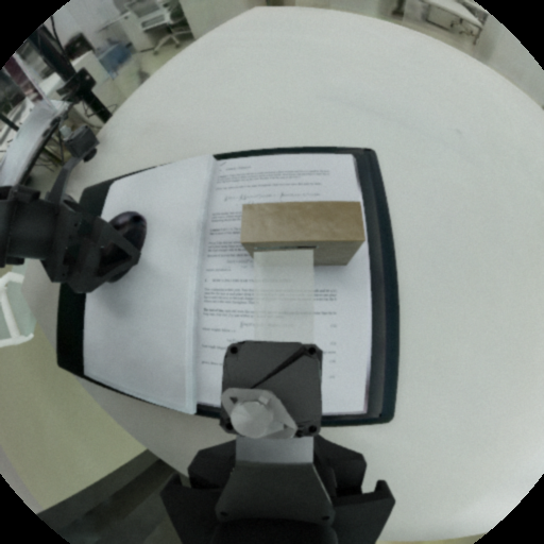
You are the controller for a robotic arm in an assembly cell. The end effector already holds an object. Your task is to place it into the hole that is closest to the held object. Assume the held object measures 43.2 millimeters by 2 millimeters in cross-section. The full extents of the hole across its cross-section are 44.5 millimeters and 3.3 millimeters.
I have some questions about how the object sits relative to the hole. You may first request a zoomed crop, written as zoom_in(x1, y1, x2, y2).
zoom_in(200, 210, 360, 370)
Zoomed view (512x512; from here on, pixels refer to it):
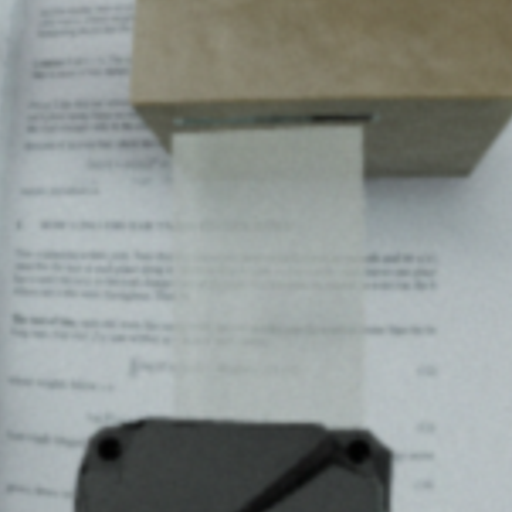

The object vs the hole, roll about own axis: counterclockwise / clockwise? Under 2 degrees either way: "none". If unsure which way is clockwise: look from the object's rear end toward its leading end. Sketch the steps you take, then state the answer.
Across its leading end, its midline runs from (173, 134) to (361, 126)
Matched to the hole, that would run from (170, 133) to (361, 128)
So it's rolled about 6° counterclockwise
Answer: Counterclockwise

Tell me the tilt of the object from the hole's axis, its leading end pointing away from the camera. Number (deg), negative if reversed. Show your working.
If it were straight, the object would be seen about 73° from end-on
It's seen about 81° from end-on
Its rear end leans 81 - 73 = 8° away from the camera, so its leading end points toward the camera
Answer: -8

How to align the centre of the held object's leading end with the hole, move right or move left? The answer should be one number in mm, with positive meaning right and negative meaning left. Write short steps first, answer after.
Leading end at (265, 130), hole at (276, 119)
Gap along the axis ≈ 4.2 mm
Pushed straight in, it lands at (265, 112)
Its miss has a component of 11.0 px left
Scale that way ≈ 4.36 px/mm
Offset = 11.0 / 4.36 = 2.5 mm
Answer: 2.5
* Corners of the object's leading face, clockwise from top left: (171, 134), (361, 125), (361, 127), (174, 135)
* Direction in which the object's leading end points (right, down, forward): [-0.01, -1.00, 0.07]
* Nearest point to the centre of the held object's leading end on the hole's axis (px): (276, 136)
